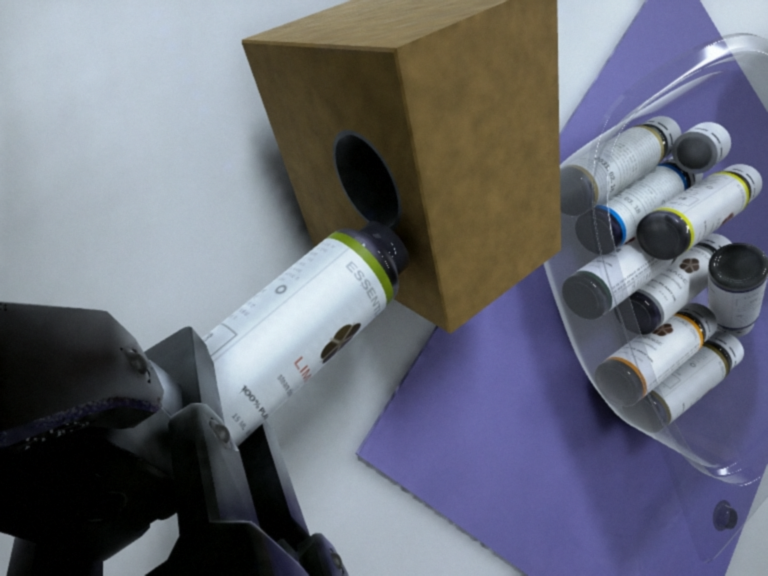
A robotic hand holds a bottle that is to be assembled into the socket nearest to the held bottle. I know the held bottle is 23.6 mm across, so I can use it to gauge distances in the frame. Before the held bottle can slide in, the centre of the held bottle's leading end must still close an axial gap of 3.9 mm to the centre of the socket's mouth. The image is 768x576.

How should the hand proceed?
Tilt the bottle's back end 8° up in the image, pivoting on its leading end. Move the bottle 17.4 mm up in the image. Then slide it straight in.
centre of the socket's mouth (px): (365, 183)
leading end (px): (387, 245)
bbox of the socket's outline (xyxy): [335, 134, 398, 227]
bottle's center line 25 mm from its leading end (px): (320, 304)
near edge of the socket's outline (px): (385, 167)
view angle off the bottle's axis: 63°
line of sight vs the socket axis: 62°
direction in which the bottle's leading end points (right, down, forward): [0.68, -0.62, 0.40]
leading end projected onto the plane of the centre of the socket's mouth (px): (398, 238)
